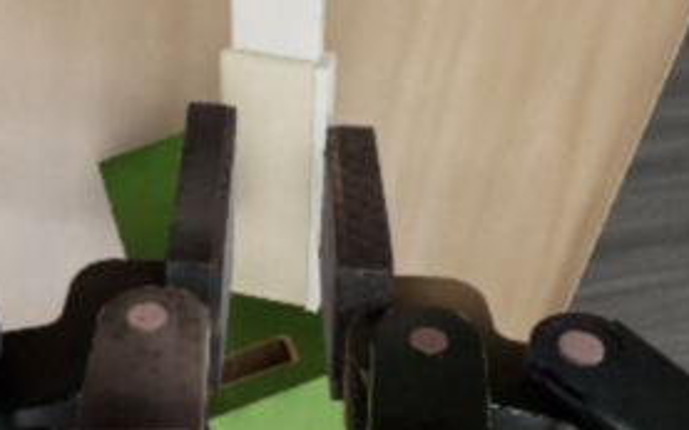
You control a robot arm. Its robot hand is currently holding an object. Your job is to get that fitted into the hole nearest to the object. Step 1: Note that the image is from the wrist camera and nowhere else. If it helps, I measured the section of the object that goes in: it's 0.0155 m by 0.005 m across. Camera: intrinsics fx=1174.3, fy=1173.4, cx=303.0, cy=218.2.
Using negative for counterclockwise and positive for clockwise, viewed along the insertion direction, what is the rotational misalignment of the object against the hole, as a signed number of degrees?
+32°
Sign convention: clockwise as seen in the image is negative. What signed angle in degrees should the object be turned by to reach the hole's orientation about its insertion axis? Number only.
32
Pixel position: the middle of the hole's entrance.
[242, 365]
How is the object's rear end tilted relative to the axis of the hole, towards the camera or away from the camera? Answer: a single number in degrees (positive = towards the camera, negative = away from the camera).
-2
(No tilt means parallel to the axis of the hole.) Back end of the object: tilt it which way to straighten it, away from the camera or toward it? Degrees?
Toward the camera, 2°
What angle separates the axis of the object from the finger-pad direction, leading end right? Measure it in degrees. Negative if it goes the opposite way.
0
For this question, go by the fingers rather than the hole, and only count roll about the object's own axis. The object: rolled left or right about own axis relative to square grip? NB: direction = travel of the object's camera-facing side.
left
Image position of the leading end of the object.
[273, 293]
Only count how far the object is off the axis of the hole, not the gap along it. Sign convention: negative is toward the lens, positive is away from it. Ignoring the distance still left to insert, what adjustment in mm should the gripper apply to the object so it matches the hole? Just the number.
4.0
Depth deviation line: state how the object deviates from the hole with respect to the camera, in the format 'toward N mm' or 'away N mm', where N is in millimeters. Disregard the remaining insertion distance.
toward 4.0 mm
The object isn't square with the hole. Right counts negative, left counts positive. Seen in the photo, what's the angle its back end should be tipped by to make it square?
13°
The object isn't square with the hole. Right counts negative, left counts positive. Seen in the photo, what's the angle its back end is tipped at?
-13°
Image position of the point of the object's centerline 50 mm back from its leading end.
[276, 8]
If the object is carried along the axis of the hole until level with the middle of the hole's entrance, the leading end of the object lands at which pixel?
[296, 365]
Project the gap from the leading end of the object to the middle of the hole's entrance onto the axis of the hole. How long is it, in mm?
18.4 mm
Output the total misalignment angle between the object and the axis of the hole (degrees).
14°
